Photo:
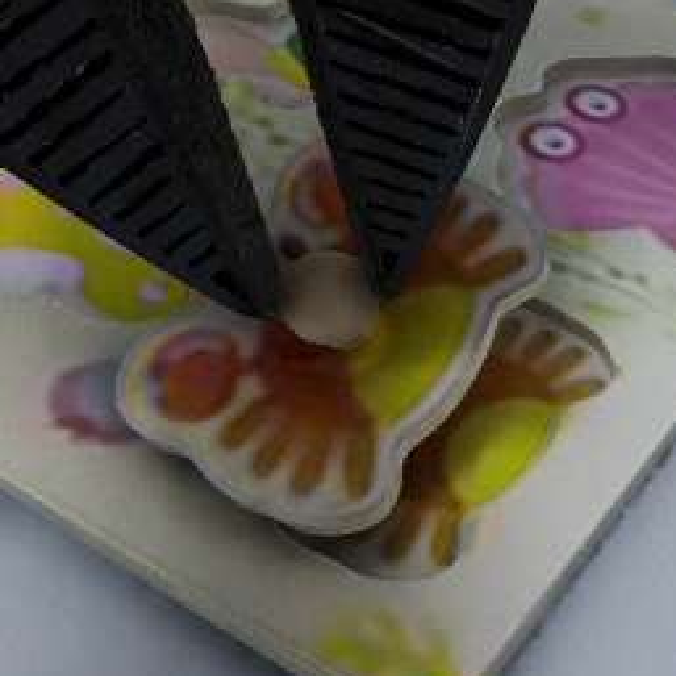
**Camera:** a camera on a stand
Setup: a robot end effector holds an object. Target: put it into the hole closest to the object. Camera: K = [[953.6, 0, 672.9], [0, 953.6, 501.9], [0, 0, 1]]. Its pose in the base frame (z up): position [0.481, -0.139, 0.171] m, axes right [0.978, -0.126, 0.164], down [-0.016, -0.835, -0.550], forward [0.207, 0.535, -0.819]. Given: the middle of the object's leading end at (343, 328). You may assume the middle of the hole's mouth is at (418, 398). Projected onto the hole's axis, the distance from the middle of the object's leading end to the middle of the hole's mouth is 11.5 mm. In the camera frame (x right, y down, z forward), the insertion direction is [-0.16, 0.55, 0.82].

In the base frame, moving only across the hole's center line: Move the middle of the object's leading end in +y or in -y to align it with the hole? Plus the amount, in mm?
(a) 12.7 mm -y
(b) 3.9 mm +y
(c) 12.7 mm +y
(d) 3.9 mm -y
d
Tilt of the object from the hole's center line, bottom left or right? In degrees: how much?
Right, 10°
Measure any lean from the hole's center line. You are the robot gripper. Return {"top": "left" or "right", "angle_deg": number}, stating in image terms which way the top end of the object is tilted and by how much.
{"top": "left", "angle_deg": 10}
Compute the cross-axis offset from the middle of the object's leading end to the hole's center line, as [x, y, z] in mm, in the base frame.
[10.2, -3.9, 0.0]
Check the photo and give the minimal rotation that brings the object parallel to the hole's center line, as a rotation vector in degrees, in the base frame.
[-14, 9, 0]
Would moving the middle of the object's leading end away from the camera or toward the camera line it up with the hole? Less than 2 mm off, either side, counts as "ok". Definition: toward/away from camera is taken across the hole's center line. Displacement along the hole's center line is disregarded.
Toward
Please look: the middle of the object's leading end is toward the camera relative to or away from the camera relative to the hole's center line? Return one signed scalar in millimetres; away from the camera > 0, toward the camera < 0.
5.2
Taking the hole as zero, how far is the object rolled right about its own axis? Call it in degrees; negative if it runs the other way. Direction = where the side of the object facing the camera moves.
4
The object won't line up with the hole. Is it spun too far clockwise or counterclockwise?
It's spun 4° too far counterclockwise.
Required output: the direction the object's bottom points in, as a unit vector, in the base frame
[0.15, 0.24, -0.96]
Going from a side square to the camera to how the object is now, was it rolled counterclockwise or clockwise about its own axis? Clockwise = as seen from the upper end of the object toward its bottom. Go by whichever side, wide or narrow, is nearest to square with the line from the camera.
Counterclockwise
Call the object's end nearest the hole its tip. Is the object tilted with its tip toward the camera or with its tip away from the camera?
It's tilted 13° with its tip away from the camera.
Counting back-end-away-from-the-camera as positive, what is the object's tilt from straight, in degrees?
-13 degrees
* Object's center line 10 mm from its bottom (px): (322, 291)
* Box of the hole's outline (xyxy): [201, 258, 609, 580]
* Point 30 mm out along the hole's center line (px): (406, 252)
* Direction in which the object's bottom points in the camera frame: [-0.04, 0.33, 0.94]
